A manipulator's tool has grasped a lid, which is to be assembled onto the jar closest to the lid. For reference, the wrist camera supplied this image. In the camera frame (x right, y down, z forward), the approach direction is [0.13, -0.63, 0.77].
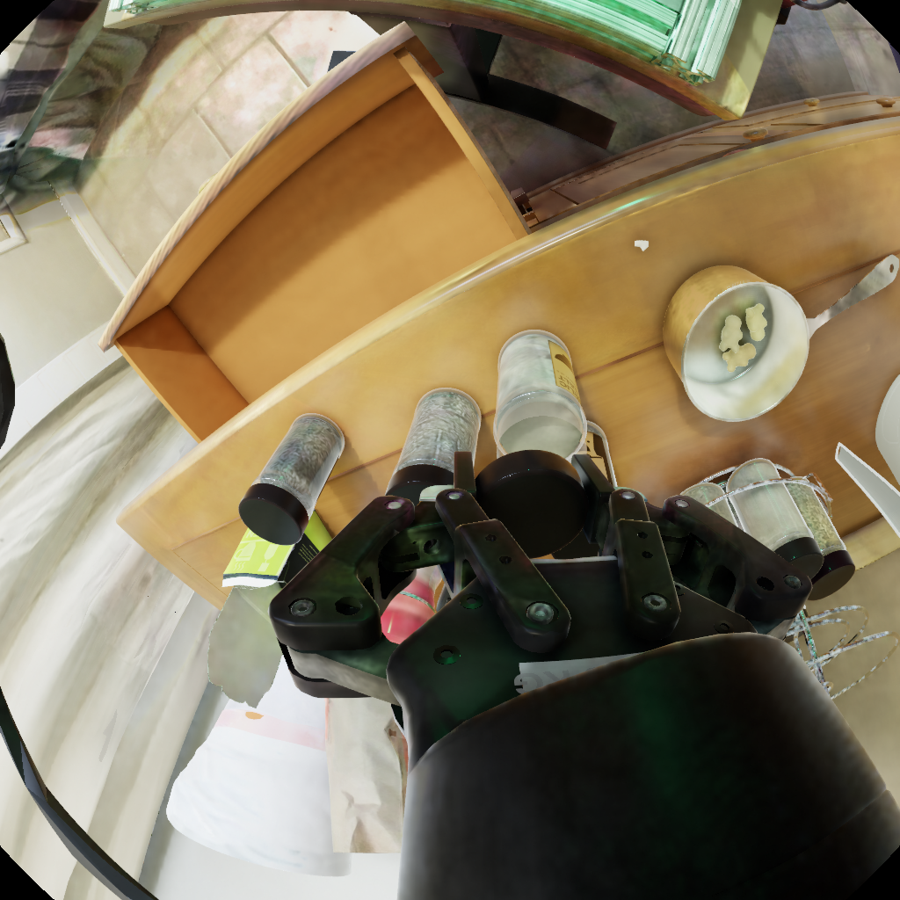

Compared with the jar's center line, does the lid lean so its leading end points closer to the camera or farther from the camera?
Farther
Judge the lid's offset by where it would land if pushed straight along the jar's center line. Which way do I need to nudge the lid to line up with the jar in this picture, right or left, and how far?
Right, 7.1 mm
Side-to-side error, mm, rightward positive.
-7.1 mm
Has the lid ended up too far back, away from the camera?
Yes
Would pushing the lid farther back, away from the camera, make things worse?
Yes
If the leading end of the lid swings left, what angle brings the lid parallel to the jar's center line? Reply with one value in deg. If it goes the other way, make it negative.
-9
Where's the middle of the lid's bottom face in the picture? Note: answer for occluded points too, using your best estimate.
(526, 497)
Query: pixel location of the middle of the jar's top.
(540, 435)
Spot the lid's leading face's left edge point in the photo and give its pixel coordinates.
(469, 504)
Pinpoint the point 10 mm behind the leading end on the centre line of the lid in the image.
(529, 514)
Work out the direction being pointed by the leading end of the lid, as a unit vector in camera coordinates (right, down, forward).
[0.00, -0.54, 0.84]
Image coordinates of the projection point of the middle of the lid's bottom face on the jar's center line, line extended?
(544, 495)
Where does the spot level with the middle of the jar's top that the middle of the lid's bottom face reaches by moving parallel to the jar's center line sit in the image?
(525, 437)
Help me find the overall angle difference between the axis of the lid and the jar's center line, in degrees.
10
